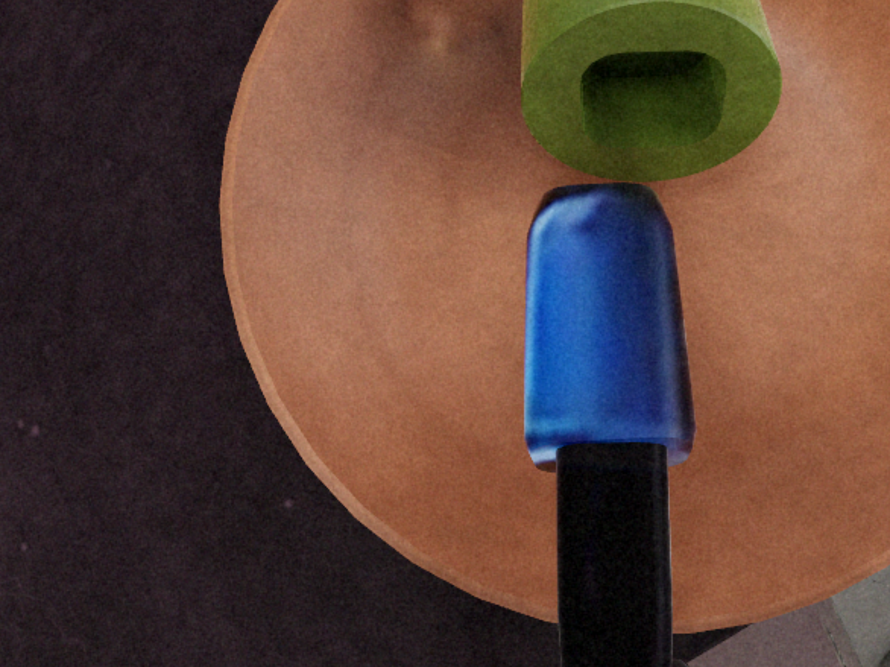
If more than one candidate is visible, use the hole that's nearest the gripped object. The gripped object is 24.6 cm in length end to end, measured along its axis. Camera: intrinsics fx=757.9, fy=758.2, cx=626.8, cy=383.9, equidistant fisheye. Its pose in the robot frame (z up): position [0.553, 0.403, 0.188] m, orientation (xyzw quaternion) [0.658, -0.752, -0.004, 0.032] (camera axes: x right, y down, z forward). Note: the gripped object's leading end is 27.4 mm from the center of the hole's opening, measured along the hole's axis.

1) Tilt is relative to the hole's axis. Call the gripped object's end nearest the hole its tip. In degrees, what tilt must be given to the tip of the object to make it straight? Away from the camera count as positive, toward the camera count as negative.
+6°
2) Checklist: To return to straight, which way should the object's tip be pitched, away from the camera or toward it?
The tip should be pitched 6° away from the camera.
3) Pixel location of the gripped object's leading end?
(597, 206)
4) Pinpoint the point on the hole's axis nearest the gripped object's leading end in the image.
(667, 213)
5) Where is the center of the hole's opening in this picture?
(652, 102)
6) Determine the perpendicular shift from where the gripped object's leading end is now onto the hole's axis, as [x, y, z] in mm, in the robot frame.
[-2.2, -11.9, -2.7]
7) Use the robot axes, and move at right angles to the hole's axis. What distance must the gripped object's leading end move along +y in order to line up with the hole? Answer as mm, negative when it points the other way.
-12
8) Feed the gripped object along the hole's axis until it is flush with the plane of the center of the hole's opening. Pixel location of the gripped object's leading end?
(590, 93)
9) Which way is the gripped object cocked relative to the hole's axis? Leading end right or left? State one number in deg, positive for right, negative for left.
+1
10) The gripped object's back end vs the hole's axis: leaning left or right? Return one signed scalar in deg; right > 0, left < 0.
-1
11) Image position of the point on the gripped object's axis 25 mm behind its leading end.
(605, 342)
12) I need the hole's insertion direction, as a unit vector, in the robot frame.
[0.89, -0.07, -0.45]
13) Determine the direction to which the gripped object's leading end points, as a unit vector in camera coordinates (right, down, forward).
[-0.06, -0.95, 0.30]
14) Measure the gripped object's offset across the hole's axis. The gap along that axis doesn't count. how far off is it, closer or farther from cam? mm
closer, 4 mm
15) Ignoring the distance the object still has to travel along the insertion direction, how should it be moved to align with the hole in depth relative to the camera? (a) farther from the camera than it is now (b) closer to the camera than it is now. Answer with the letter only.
a
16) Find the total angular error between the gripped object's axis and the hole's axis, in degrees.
6
